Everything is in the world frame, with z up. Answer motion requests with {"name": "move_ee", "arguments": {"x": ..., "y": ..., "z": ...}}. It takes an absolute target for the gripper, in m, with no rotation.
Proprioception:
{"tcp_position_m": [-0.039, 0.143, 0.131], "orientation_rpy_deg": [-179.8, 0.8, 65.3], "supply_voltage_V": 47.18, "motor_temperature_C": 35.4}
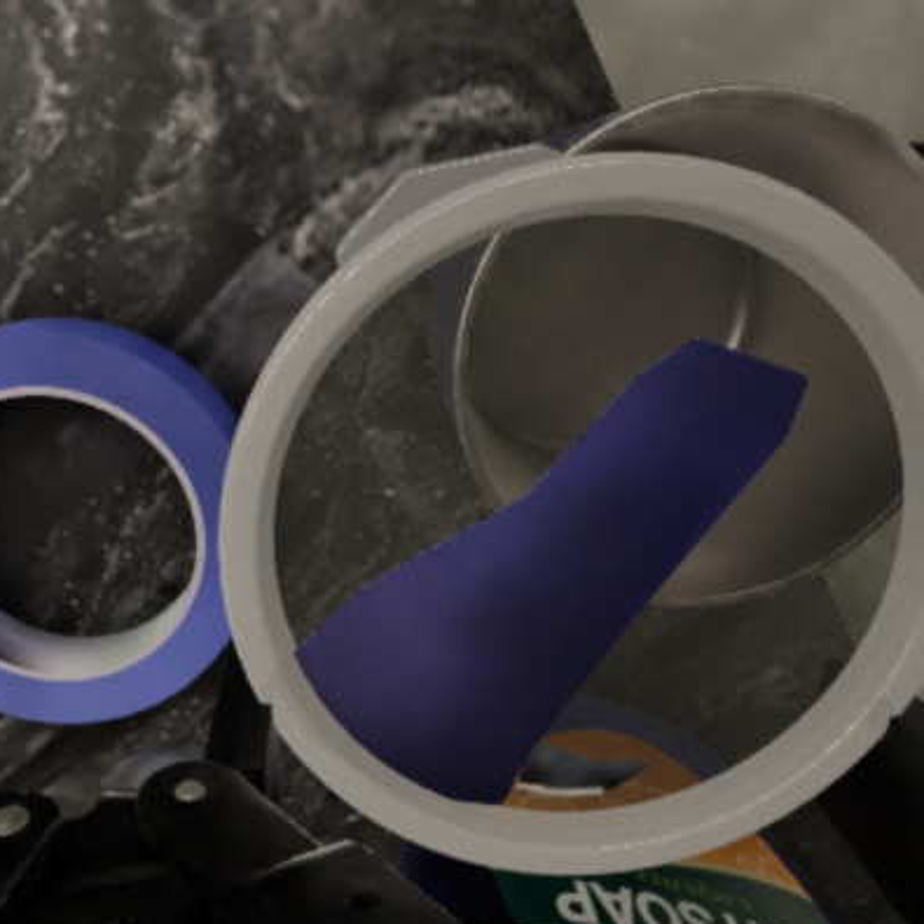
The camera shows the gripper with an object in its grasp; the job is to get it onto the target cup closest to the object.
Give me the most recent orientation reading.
[-179.8, 0.8, 65.3]
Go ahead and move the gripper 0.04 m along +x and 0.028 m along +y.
{"name": "move_ee", "arguments": {"x": 0.001, "y": 0.171, "z": 0.131}}
